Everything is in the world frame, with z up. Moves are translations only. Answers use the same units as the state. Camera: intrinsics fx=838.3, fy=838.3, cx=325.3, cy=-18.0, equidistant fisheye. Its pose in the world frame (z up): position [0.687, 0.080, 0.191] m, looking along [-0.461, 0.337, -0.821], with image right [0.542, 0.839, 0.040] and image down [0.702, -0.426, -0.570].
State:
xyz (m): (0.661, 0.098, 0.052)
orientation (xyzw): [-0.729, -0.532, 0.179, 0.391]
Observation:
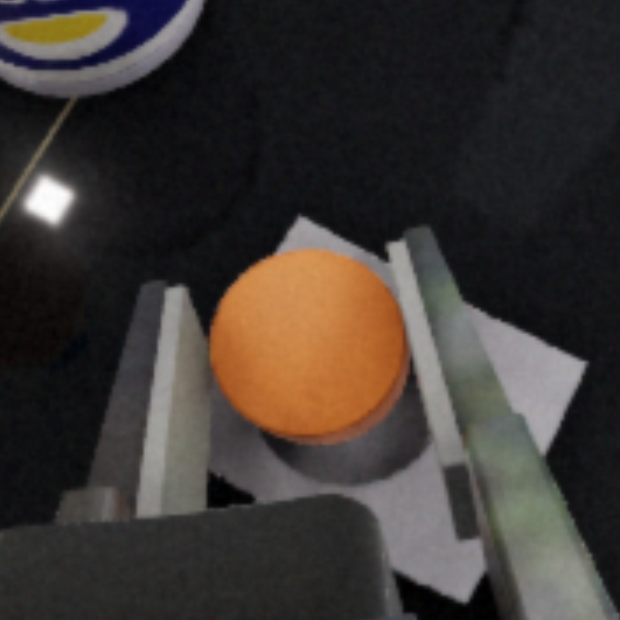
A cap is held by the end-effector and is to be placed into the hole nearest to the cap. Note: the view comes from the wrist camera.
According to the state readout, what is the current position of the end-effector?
(0.661, 0.098, 0.052)
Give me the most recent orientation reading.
[-0.729, -0.532, 0.179, 0.391]
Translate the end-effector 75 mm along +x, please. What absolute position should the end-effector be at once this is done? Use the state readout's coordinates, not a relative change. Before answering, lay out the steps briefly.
Now at (0.661, 0.098, 0.052)
Move by (0.075, 0.000, 0.000)
x: 0.661 + 0.075 = 0.736
y: 0.098 + 0.000 = 0.098
z: 0.052 + 0.000 = 0.052
Answer: (0.736, 0.098, 0.052)
